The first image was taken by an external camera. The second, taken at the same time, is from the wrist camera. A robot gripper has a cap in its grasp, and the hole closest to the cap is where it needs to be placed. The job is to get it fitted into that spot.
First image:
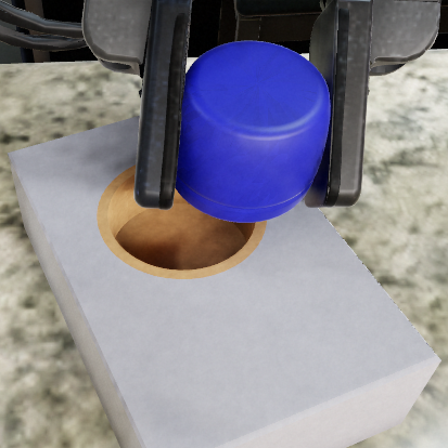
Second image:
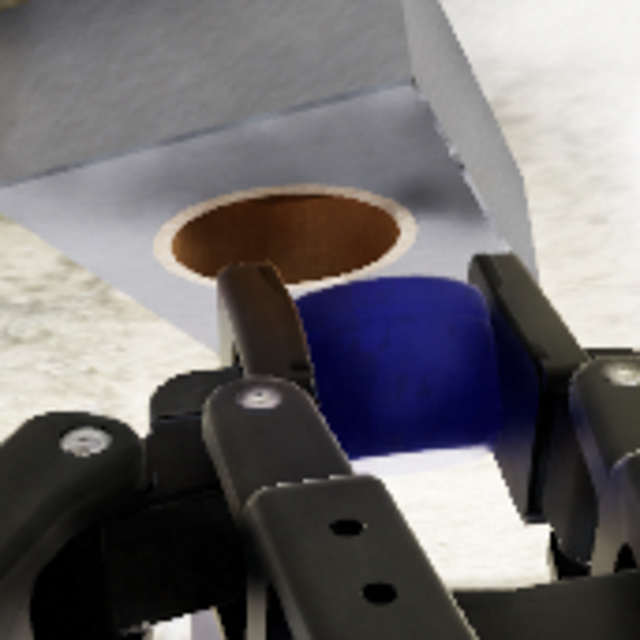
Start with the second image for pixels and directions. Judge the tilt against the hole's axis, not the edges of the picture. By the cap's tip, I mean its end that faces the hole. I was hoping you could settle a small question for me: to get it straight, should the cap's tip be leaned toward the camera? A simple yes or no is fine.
No
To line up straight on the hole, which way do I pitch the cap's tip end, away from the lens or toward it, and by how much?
Away from the lens, 6°
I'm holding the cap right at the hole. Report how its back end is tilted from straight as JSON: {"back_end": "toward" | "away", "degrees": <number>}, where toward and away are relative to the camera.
{"back_end": "away", "degrees": 6}
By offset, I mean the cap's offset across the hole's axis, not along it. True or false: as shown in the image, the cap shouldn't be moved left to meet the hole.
False
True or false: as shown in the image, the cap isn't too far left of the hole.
True
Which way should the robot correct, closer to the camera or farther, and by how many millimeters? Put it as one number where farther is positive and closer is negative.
+1.0 mm
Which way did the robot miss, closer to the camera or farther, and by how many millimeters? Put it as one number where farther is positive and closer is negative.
-1.0 mm
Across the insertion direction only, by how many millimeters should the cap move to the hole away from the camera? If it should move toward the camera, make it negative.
+1.0 mm
